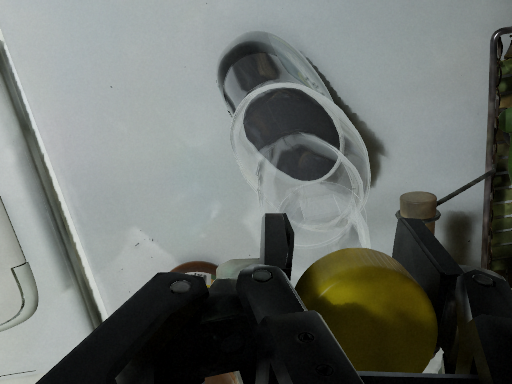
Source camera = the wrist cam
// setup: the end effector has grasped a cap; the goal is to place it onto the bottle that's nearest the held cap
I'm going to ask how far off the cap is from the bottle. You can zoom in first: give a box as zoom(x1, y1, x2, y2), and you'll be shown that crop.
zoom(130, 94, 420, 384)
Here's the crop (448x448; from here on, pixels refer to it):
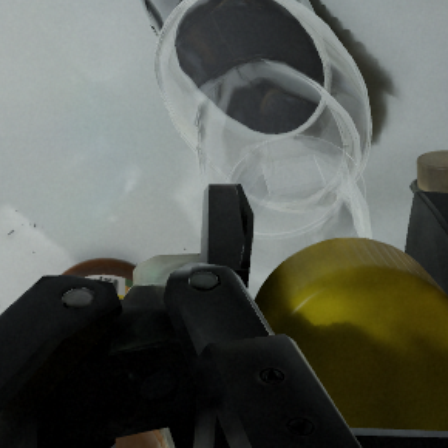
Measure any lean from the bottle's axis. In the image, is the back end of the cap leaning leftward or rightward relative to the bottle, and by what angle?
Rightward, 4°
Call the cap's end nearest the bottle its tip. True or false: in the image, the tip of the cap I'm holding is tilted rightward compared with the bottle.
False
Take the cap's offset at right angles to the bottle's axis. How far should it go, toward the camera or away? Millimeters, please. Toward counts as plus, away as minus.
+0.8 mm
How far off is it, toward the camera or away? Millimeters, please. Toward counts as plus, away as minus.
-0.8 mm
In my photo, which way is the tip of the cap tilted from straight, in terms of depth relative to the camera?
Away from the camera
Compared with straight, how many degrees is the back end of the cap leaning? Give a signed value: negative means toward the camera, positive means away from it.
-13°
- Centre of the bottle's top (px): (306,243)
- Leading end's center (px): (346,333)
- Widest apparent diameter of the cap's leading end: 201 px
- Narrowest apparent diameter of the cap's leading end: 187 px
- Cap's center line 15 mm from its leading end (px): (366,371)
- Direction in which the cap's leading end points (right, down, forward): [-0.03, -0.18, 0.98]
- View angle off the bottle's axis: 31°
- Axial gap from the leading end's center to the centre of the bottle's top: 30.9 mm
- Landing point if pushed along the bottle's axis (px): (315,244)
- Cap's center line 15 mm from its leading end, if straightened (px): (366,390)
